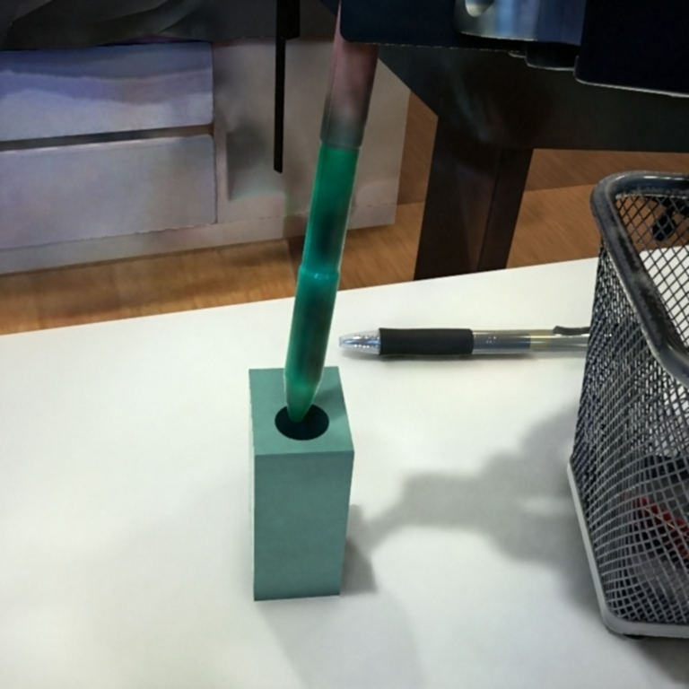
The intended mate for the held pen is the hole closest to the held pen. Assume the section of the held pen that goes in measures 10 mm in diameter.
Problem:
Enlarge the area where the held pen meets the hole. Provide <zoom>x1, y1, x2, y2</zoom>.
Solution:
<zoom>160, 280, 370, 490</zoom>
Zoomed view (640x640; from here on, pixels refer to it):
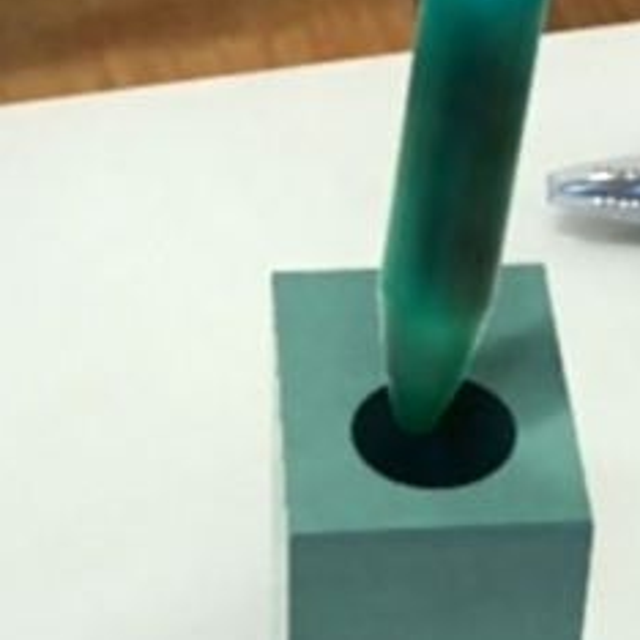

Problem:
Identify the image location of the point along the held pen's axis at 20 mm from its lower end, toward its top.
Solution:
(447, 219)

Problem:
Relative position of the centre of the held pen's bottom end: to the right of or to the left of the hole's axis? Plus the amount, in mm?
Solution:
Left, 2 mm

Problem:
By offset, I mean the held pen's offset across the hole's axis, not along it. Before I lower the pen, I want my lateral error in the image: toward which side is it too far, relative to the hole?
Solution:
The left.

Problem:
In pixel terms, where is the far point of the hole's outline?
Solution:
(436, 374)

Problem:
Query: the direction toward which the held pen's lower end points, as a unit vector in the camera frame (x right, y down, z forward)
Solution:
[-0.16, 0.89, 0.42]

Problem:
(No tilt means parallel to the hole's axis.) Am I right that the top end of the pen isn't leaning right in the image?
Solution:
No

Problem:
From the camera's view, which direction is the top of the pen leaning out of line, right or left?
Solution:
Right

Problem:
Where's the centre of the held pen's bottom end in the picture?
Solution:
(414, 426)

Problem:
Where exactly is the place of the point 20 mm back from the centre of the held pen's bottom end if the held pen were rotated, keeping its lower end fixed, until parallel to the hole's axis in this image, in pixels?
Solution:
(422, 246)

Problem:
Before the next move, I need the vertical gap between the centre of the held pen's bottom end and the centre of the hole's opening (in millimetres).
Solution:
1 mm

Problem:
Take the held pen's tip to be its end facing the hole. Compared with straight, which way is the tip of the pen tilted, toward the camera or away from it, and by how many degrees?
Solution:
Toward the camera, 13°

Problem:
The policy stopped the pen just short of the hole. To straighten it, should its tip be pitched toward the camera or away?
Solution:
Its tip should be pitched away from the camera.

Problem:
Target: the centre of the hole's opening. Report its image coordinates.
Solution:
(434, 430)

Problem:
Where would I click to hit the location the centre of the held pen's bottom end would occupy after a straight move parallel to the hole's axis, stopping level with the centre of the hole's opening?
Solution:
(413, 436)

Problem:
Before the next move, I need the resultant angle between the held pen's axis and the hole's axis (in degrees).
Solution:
14°
